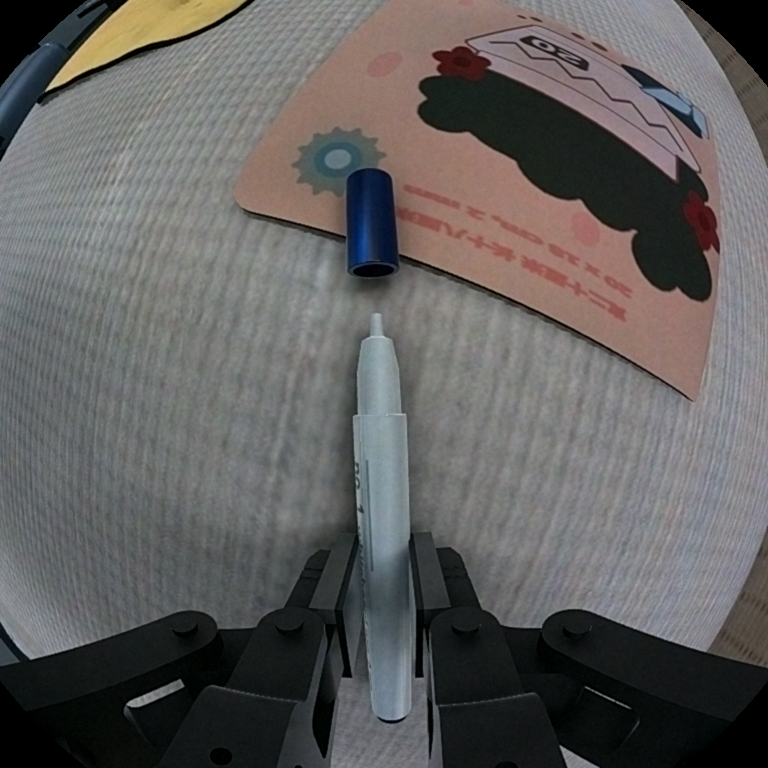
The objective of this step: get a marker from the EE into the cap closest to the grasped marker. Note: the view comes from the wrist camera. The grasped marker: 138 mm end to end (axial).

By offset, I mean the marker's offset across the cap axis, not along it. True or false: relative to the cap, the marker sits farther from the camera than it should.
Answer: False
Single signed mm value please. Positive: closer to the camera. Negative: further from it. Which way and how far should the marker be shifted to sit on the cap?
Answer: -2.3
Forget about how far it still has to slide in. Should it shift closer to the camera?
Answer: No
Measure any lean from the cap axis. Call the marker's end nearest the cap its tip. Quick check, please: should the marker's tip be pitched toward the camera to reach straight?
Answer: Yes
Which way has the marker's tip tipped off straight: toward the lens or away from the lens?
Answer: Away from the lens, by 5°.
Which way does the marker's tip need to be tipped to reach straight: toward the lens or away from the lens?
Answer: Toward the lens, by 5°.
